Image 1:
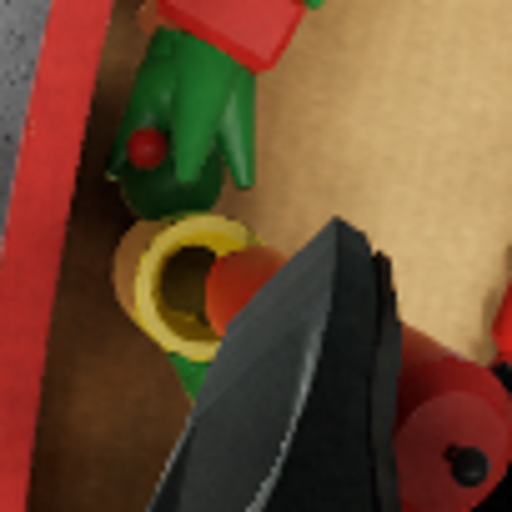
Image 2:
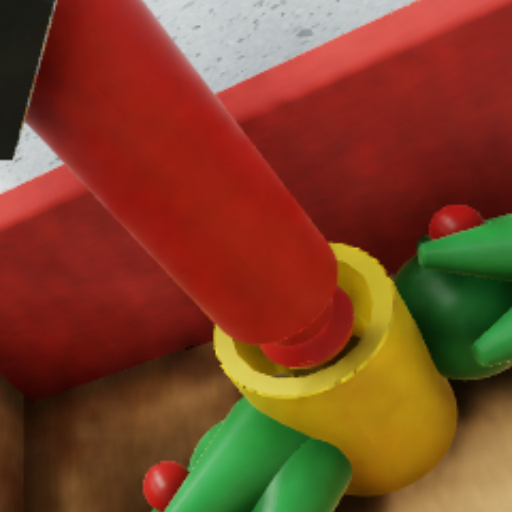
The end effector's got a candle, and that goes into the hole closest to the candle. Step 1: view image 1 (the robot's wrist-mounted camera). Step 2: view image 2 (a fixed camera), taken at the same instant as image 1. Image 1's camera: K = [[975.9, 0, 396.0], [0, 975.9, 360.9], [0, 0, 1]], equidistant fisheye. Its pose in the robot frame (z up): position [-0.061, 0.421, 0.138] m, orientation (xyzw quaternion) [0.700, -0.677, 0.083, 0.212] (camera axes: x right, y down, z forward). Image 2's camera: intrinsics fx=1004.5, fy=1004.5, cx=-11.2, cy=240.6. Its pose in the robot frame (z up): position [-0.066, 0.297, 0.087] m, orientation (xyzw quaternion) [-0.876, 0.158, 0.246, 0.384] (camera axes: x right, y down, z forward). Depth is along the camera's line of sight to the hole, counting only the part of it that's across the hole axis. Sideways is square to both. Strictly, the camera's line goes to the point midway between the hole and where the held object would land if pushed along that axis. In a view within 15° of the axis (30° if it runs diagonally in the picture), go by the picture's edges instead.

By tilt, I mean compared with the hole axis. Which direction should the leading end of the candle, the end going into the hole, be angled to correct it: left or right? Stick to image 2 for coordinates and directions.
left
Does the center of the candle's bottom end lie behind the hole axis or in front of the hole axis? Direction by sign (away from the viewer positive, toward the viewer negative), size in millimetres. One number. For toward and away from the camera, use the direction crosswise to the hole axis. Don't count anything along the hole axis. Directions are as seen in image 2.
-5
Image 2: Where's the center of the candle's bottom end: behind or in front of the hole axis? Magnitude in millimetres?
In front, 5 mm
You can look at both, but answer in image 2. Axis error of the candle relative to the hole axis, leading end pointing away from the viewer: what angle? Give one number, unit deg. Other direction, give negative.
-1
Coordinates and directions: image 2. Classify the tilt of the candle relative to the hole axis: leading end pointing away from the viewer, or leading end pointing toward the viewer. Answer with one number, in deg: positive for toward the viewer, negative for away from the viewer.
1
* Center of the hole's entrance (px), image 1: (207, 287)
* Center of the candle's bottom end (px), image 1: (240, 284)
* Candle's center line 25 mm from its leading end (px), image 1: (283, 319)
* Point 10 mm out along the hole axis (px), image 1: (221, 295)
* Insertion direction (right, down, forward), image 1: [-0.40, -0.19, 0.90]
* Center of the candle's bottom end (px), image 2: (311, 330)
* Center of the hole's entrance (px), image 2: (299, 315)
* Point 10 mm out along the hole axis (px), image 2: (269, 271)
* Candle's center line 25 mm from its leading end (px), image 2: (211, 213)
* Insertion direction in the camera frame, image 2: [0.55, 0.60, 0.58]
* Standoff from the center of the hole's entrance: 2 mm
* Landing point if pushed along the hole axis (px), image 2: (318, 341)
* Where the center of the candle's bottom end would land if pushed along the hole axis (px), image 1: (236, 283)
